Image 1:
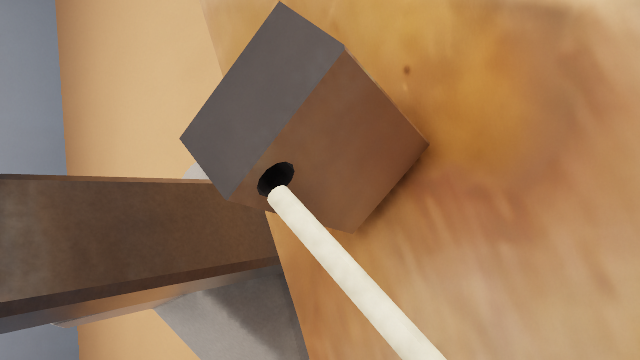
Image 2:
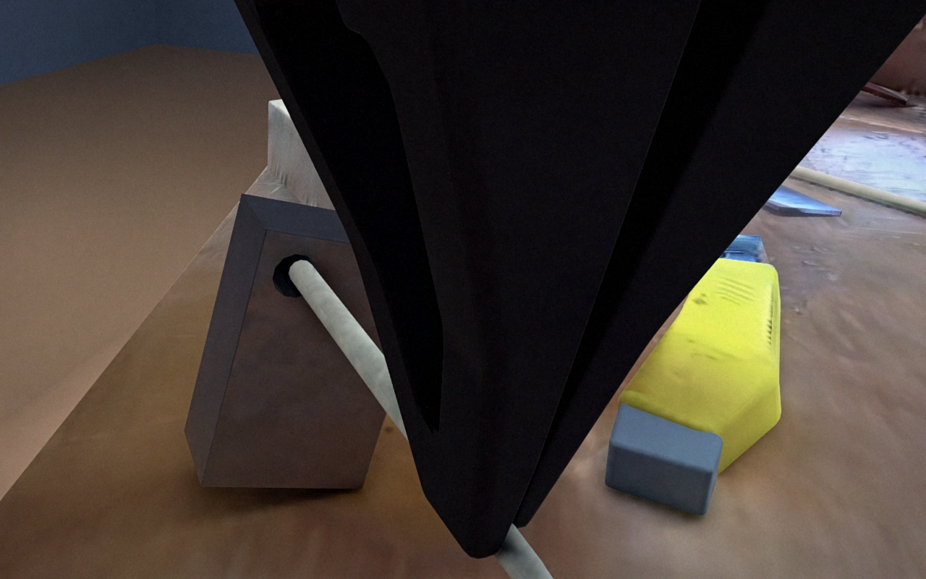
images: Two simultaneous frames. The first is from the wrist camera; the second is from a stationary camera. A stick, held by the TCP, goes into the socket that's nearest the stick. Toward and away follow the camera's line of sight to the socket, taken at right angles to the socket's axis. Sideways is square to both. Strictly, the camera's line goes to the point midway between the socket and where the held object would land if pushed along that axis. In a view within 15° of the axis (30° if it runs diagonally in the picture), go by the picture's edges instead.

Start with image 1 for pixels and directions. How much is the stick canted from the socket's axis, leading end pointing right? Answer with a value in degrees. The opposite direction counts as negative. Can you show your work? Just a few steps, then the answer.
Leading end at (277, 194)
30 mm back along its center line: (381, 311)
If it were straight, that would be at (380, 313)
The difference has a component of 2.1 px right
At about 6.36 px/mm, that's 2.1 / 6.36 = 0.3 mm
Its back end leans asin(0.3 / 30) = 1° that way, so its leading end points left
Answer: -1

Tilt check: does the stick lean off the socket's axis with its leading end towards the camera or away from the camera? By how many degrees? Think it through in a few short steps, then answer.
If it were straight, the stick would be seen about 56° from end-on
It's seen about 55° from end-on
Its back end leans 56 - 55 = 1° towards the camera, so its leading end points away from the camera
Answer: 1 degree away

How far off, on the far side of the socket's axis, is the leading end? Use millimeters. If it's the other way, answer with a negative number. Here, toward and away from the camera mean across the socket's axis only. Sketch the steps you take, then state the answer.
Image 1: leading end at (277, 194), socket at (276, 179)
Image 2: leading end at (301, 271), socket at (296, 276)
Let g be the gap along the axis, d the offset away from image 1's camera, and s the offset to the right in image 1
s ≈ -1.8 mm
In image 1 it looks 2.5 mm out along the axis: 0.81 g + 0.59 d + 0.01 s = 2.5
In image 2 it looks 1.3 mm across the axis (right is positive): -0.89 d + 0.46 s = 1.3
Solving: g = 4.9 mm, d = -2.4 mm
Answer: -2.4
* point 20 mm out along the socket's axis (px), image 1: (335, 245)
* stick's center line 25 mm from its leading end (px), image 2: (343, 327)
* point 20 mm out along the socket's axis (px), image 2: (325, 319)
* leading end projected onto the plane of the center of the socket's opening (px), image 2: (294, 262)
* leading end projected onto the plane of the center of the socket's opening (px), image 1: (264, 180)

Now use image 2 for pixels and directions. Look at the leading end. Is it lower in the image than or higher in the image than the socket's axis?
higher

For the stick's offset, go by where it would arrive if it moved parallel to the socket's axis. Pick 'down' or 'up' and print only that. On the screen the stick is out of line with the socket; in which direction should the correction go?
down

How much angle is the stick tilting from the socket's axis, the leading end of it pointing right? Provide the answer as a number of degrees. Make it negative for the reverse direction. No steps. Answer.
-1

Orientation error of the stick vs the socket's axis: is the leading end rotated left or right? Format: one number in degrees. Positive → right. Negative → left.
-1
